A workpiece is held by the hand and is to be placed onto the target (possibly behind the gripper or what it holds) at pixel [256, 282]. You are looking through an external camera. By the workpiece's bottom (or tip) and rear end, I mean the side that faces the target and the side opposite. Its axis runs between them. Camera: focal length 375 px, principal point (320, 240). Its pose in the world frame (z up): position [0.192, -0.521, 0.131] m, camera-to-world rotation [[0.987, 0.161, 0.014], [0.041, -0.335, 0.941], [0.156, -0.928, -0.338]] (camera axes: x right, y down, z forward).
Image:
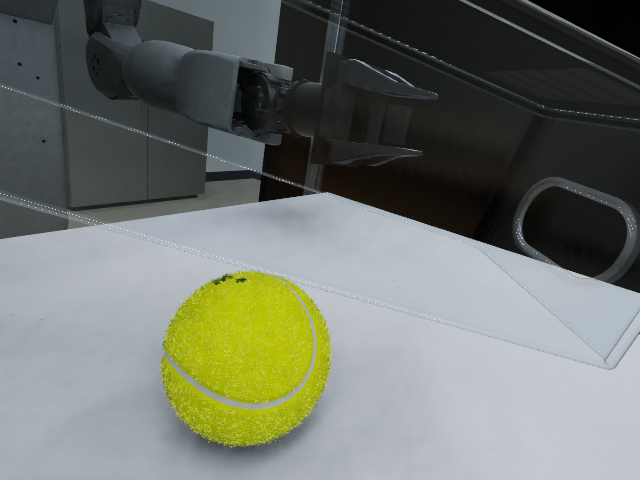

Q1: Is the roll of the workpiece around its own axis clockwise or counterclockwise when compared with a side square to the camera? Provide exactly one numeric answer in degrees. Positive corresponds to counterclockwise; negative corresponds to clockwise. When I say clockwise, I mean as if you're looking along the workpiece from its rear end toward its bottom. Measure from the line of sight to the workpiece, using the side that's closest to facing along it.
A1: -2
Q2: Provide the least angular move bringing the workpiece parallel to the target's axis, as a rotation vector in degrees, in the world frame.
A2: [-1, -11, 0]
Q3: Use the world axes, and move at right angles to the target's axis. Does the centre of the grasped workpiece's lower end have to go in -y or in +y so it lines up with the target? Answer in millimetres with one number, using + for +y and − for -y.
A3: -1.6
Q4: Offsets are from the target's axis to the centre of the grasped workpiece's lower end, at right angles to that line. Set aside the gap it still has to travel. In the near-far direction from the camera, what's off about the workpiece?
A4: It's too far from the camera.
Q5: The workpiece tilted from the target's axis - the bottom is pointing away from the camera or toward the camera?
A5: Away
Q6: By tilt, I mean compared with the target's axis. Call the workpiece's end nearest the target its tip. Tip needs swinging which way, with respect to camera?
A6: Toward the camera.
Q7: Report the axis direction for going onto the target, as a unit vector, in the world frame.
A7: [0.00, 0.00, -1.00]
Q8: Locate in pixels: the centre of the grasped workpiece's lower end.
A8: (236, 199)
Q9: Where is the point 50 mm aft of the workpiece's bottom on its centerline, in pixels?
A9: (280, 51)
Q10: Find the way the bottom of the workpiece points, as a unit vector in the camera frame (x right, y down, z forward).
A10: [-0.35, 0.87, 0.34]
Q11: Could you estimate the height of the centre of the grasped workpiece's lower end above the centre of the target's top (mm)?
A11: 30.0 mm
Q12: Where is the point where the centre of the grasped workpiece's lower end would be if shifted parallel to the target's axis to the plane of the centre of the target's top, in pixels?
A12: (230, 275)
